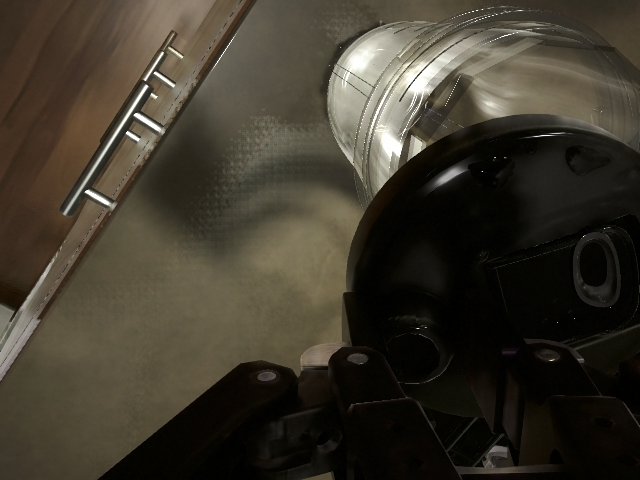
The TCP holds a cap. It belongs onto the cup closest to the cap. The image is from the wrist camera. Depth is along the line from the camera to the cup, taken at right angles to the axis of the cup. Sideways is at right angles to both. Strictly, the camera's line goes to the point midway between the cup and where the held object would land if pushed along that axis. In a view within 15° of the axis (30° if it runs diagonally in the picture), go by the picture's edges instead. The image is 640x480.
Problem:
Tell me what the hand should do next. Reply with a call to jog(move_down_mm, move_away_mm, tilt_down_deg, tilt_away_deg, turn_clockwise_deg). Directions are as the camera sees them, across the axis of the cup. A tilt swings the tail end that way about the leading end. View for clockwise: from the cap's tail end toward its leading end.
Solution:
jog(-27.8, 1.7, -7, 2, 0)
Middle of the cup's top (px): [545, 186]
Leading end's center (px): [505, 270]
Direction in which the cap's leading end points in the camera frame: [-0.07, -0.46, 0.88]
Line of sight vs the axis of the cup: 35°
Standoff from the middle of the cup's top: 14.4 mm
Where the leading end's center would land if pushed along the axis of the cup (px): [485, 251]
